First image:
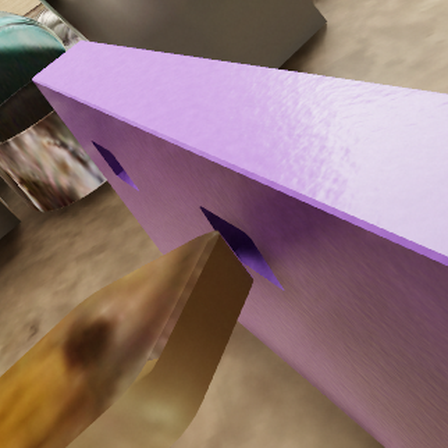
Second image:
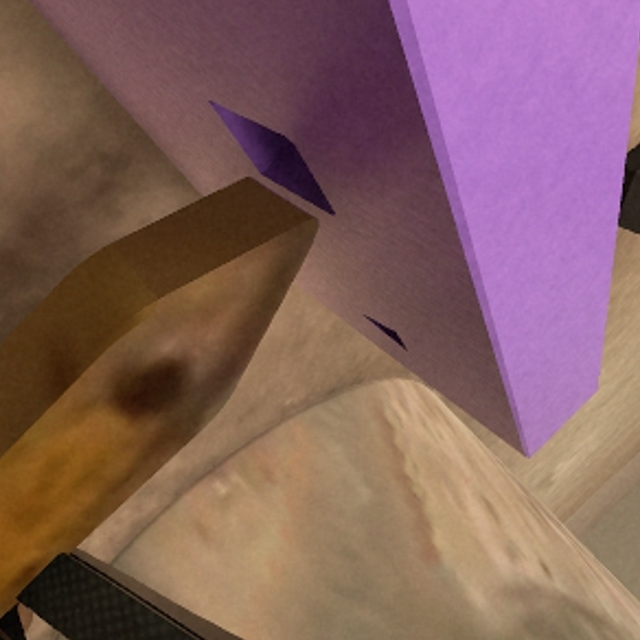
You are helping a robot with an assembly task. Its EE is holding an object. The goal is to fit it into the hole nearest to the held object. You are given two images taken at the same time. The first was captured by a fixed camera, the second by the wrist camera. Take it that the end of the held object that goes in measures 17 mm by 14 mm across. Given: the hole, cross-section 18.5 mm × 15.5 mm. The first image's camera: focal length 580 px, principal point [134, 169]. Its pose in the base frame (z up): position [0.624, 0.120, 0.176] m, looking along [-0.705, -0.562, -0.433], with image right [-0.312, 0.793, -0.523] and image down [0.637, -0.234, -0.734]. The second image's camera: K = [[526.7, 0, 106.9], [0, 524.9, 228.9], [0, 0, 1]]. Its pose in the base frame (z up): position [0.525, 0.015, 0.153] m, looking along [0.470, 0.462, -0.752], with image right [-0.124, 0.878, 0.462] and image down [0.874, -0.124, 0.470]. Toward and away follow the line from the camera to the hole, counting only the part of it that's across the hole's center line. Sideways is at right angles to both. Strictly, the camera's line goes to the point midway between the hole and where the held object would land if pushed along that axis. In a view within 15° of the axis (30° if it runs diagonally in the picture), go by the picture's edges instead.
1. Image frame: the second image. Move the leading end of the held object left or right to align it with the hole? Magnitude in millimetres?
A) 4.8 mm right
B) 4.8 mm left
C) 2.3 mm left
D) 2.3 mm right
B
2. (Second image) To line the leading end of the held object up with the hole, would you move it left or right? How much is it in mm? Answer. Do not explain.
left, 4.8 mm
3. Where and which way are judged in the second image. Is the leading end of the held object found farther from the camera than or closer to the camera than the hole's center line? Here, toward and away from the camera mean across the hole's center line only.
farther
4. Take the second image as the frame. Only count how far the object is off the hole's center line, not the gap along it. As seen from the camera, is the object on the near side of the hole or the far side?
far
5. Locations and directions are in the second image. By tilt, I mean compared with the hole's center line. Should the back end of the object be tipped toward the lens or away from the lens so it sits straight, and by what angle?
Toward the lens, 2°
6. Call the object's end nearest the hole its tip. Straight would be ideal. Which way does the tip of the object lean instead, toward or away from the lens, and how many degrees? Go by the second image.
Toward the lens, 2°
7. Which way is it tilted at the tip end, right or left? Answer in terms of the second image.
right
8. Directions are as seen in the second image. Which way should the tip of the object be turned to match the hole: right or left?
Left
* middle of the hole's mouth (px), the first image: [239, 245]
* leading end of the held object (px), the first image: [234, 252]
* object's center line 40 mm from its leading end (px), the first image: [74, 408]
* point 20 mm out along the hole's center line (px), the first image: [162, 314]
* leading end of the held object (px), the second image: [286, 198]
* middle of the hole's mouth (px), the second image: [273, 159]
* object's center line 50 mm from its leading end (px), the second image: [40, 450]
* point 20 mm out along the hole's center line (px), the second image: [173, 268]
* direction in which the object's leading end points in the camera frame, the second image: [0.68, -0.73, -0.08]
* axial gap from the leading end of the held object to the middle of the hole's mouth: 2.6 mm
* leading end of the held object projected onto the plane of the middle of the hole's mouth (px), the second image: [299, 184]
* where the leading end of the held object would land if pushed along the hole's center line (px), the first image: [244, 243]
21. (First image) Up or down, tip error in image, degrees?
Up 2°
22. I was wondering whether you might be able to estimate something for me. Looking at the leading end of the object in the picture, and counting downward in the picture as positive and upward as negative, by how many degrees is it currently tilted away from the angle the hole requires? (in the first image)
-2°
